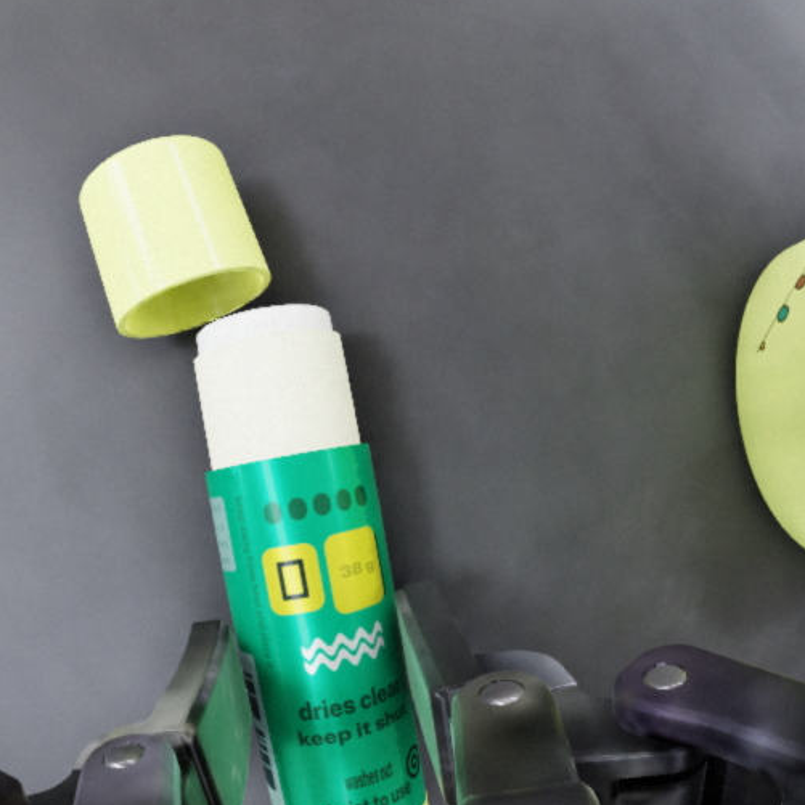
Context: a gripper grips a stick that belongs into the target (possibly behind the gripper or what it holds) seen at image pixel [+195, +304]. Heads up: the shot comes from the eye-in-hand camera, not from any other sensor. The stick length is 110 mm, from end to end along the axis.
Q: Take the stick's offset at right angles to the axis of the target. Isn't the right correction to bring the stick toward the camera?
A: No
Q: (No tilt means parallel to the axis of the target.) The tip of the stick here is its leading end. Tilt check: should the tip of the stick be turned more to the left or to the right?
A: left
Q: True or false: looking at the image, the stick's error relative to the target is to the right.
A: True
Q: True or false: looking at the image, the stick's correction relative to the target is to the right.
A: False
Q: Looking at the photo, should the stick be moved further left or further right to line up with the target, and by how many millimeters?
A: Further left, 10.6 mm
